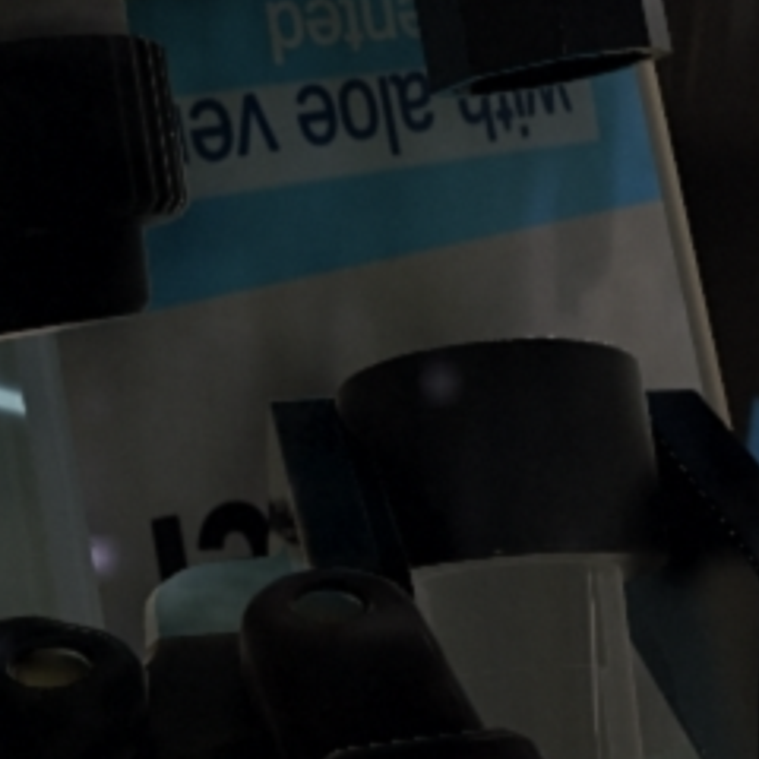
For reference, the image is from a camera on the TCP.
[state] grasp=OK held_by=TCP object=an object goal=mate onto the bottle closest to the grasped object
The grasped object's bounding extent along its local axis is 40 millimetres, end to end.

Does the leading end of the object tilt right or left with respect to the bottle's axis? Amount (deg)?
Right, 3 degrees
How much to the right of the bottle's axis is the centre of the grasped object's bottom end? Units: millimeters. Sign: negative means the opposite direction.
-10.2
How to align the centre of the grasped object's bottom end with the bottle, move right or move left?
Right
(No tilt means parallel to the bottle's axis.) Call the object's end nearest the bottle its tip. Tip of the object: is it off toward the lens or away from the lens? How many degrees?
Away from the lens, 16°
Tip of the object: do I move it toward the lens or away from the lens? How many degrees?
Toward the lens, 16°
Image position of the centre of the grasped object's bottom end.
(485, 376)
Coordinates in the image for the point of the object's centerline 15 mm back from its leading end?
(507, 552)
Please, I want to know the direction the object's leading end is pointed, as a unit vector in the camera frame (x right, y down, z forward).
[-0.06, -0.93, 0.36]
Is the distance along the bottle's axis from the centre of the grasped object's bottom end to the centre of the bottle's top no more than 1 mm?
No
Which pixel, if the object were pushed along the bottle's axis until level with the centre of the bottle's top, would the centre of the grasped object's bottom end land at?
(433, 95)
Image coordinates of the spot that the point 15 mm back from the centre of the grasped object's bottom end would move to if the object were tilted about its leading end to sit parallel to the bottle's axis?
(517, 551)
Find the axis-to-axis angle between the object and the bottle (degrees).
16 degrees
